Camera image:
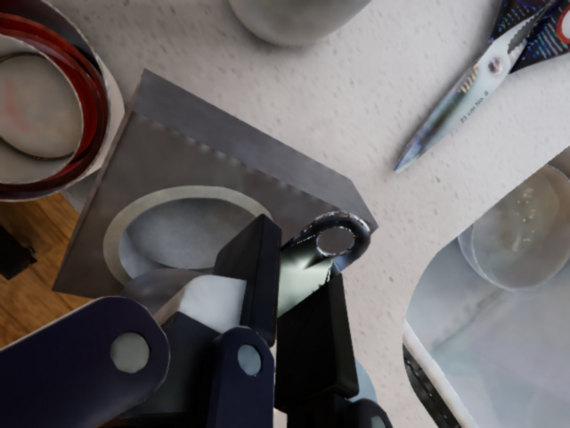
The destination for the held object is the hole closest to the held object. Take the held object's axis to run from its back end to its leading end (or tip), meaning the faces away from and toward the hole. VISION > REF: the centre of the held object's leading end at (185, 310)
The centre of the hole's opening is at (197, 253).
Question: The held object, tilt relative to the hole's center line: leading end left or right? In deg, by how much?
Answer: 13.6 degrees right
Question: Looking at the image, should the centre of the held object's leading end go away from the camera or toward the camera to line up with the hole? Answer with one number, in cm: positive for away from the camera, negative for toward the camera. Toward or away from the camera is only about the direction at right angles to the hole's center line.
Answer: -2.57
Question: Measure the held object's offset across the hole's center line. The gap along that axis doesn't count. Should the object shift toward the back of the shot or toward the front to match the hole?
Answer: Toward the front
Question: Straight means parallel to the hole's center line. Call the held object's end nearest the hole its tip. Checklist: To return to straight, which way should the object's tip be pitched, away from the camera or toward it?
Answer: The tip should be pitched 2.8° toward the camera.
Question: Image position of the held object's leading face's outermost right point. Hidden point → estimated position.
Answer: (246, 318)
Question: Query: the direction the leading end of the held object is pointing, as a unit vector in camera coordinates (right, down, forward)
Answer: [0.02, -0.59, 0.81]
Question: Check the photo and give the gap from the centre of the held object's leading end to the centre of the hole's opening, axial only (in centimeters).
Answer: 0.79
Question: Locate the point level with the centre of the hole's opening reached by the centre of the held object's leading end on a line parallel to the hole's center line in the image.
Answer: (185, 295)
